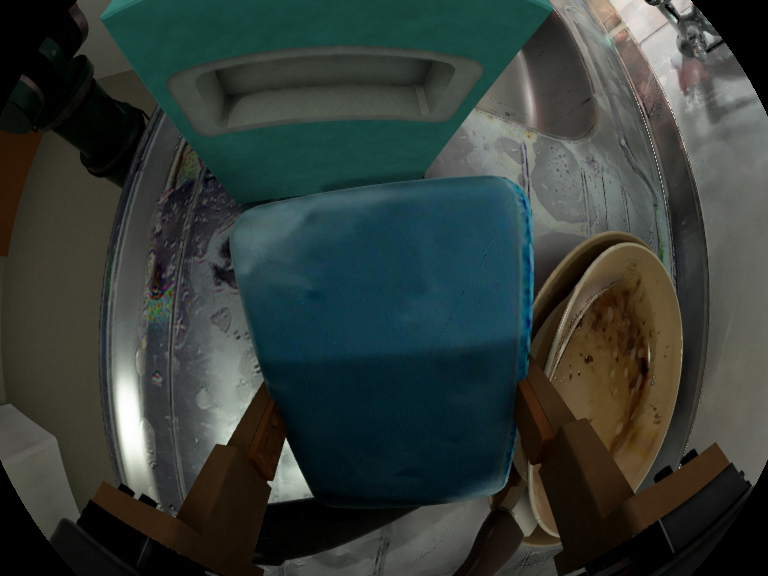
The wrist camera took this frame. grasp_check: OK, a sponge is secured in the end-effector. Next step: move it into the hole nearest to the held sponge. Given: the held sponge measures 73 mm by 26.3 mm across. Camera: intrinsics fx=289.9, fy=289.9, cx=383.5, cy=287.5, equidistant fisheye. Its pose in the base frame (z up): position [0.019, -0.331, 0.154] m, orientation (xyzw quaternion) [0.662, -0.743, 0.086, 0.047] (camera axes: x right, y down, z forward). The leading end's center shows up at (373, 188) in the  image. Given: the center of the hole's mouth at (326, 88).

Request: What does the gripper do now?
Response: Swing the sponge's rear end 17° nearer to the camera, pivoting on its leading end. Roll it 15° clockwise, as seen from its rear end. Shift the sponge 10.4 mm to the left and 1.3 mm further from the camera. Then slide it straight in.
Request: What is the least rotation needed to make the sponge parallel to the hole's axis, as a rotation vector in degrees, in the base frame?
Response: [0, 17, -4]
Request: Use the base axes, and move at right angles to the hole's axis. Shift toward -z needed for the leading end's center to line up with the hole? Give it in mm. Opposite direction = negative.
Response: 2.6
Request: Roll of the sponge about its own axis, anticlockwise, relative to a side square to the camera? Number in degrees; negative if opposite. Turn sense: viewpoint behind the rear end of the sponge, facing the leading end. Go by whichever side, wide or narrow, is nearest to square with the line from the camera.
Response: 4
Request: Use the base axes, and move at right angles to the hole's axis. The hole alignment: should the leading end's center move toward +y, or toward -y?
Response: +y
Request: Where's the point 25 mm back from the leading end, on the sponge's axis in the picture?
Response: (385, 284)
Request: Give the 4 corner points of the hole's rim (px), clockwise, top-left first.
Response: (190, 75), (460, 64), (429, 116), (219, 129)
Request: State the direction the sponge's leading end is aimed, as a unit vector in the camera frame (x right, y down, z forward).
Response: [-0.12, -0.96, -0.26]
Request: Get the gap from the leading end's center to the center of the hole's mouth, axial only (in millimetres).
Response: 36.5
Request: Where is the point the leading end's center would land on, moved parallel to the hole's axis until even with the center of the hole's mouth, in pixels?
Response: (360, 82)
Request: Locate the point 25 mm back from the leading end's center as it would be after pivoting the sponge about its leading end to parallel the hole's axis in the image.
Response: (385, 287)
